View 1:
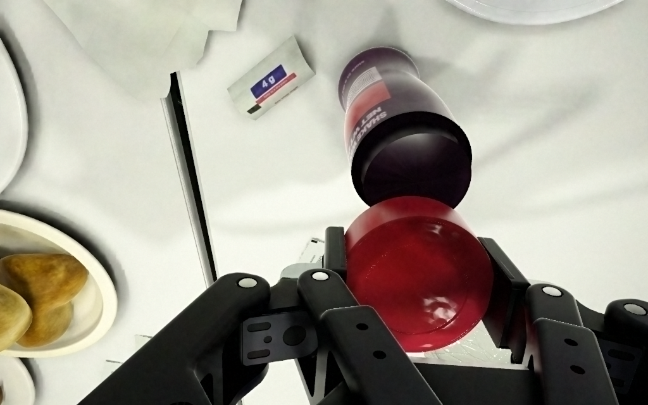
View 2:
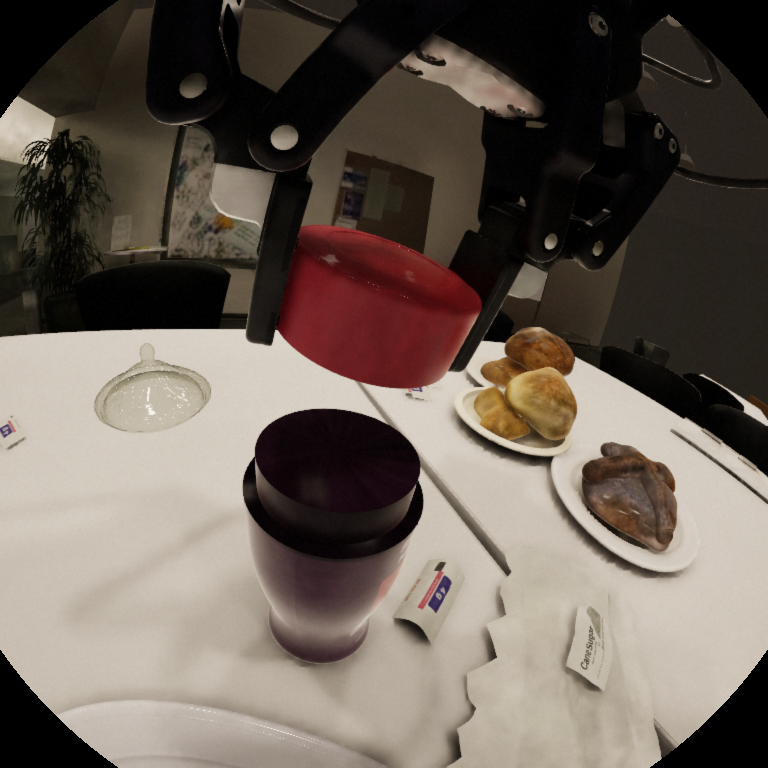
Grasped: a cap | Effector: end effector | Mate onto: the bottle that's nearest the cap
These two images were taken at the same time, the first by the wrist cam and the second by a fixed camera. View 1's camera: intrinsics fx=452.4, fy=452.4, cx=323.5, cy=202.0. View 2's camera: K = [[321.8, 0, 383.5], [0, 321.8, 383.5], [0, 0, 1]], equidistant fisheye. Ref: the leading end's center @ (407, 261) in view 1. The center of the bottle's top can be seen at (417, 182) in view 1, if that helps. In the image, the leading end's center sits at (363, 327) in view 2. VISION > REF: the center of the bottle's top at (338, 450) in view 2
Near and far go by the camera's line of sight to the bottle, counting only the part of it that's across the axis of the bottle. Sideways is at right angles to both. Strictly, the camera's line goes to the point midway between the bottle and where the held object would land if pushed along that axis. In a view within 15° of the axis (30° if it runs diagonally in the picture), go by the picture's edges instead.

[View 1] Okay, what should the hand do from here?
Tilt the cap's tail end 16° to the far side, pivoting on its leading end. Move the cap 13 mm right and 12 mm to the near side. Then push it straight on.
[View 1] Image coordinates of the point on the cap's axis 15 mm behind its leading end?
(413, 281)
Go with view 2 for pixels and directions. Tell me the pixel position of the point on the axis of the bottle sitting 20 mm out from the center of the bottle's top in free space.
(349, 378)
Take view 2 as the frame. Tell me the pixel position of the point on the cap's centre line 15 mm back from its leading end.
(383, 276)
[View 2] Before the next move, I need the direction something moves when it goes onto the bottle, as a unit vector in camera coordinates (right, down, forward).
[-0.18, 0.90, 0.40]
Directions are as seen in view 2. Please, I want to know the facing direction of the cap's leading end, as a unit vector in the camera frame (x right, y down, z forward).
[-0.35, 0.75, 0.56]
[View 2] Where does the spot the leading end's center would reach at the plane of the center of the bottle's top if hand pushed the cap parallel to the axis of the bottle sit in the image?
(349, 416)
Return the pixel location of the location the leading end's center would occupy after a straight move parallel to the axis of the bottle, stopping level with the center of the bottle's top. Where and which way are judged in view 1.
(394, 216)
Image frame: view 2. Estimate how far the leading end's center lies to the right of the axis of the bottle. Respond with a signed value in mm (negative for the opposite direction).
1
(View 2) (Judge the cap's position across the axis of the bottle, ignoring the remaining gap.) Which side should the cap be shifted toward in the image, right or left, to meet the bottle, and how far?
Left, 1 mm
